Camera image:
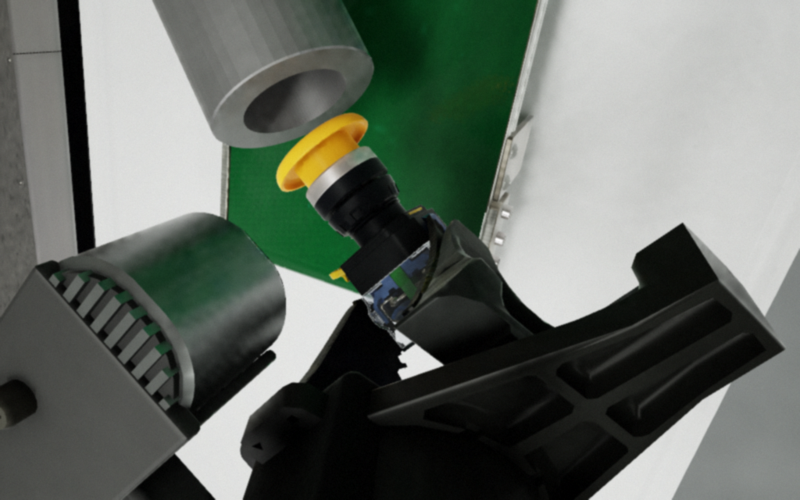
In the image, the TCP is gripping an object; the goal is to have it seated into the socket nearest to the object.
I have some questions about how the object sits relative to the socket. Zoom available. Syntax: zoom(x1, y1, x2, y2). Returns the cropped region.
zoom(80, 30, 470, 420)
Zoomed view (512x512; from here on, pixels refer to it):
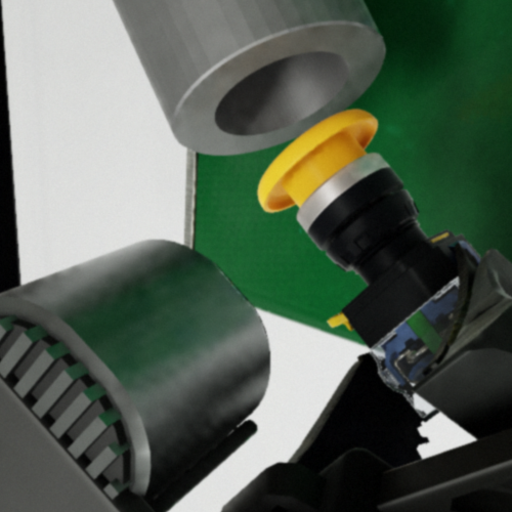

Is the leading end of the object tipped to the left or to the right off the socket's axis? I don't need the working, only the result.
left

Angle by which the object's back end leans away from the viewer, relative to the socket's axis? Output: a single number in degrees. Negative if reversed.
3

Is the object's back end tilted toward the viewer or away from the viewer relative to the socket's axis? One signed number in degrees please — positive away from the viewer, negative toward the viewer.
3

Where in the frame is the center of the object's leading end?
(309, 150)

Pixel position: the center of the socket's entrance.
(283, 96)

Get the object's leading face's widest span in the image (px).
133 px

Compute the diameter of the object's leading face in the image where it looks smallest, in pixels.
40 px

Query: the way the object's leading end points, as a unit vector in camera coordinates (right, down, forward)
[-0.62, -0.78, 0.07]

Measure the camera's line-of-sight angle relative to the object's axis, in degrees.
73 degrees

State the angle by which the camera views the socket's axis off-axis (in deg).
65 degrees

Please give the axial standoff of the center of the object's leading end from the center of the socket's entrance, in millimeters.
16.7 mm

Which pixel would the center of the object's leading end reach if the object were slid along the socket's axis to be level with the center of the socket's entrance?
(283, 96)

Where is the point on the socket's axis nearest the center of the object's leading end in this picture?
(309, 149)
